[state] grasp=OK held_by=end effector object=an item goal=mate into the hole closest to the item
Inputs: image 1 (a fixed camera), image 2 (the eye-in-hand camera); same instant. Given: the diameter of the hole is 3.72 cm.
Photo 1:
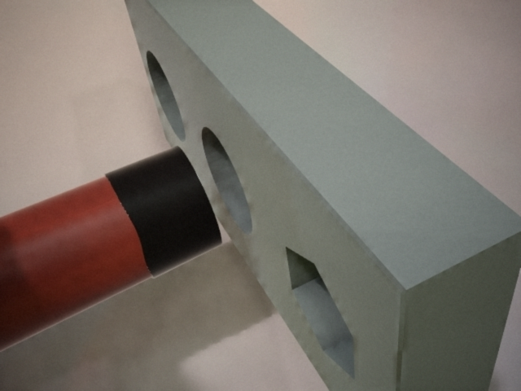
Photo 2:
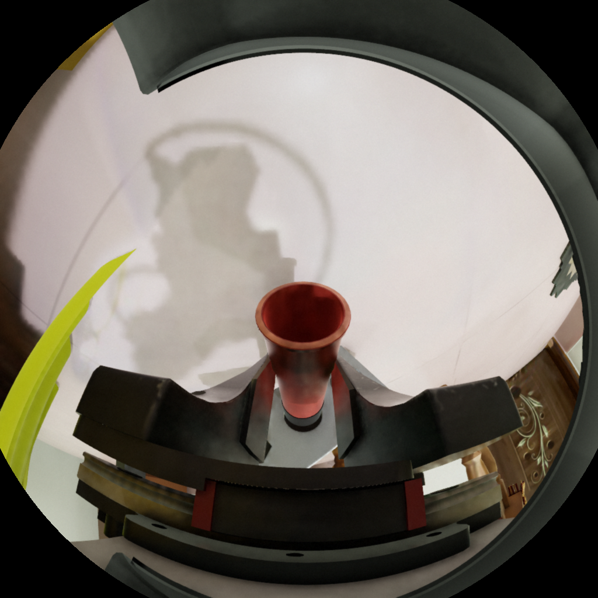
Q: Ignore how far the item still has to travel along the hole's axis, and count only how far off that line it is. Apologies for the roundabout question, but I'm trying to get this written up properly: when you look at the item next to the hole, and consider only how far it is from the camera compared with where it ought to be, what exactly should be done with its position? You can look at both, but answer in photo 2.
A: Move it closer to the camera
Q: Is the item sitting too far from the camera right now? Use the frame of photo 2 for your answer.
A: Yes
